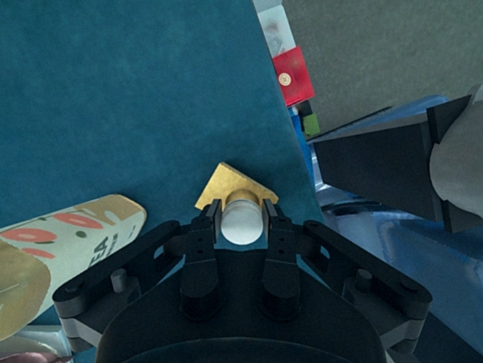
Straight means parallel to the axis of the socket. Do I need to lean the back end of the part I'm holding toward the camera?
Yes.
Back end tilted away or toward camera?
away
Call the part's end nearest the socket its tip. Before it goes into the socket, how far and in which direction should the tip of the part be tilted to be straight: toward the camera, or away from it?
12.3° away from the camera
